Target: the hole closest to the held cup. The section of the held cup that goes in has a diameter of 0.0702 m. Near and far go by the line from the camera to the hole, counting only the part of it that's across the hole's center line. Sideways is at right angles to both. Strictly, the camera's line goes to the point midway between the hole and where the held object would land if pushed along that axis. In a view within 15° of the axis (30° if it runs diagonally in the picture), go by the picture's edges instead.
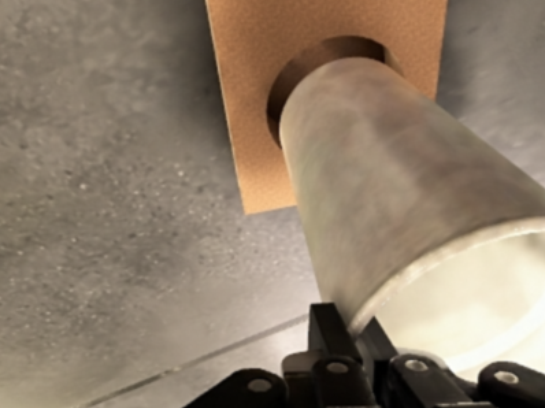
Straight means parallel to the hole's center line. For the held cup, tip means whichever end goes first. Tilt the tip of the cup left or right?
Right
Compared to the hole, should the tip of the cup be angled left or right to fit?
Right.
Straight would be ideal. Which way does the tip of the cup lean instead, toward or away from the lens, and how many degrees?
Away from the lens, 3°
